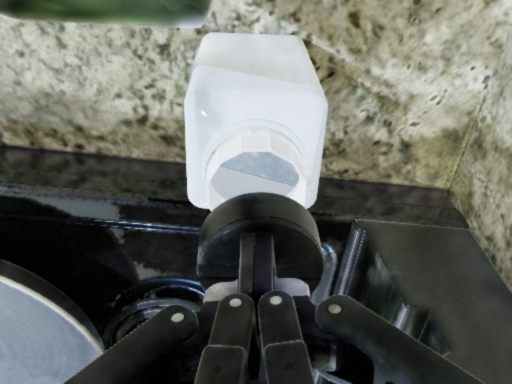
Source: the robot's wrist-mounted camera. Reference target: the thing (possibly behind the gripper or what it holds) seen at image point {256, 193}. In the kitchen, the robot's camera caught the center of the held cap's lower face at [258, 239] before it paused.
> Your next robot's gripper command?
Swing the held cap's back end 4 deg toward the viewer, pivoting on its leading end. Shift the held cap 14.5 mm toward the viewer. Then slide it straight on.
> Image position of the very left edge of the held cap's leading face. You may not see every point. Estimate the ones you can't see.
[199, 243]
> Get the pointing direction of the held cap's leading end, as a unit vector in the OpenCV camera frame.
[-0.04, -0.58, 0.82]
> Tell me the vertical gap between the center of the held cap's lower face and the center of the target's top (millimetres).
17.1 mm
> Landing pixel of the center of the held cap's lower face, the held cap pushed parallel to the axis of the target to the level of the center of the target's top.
[257, 218]
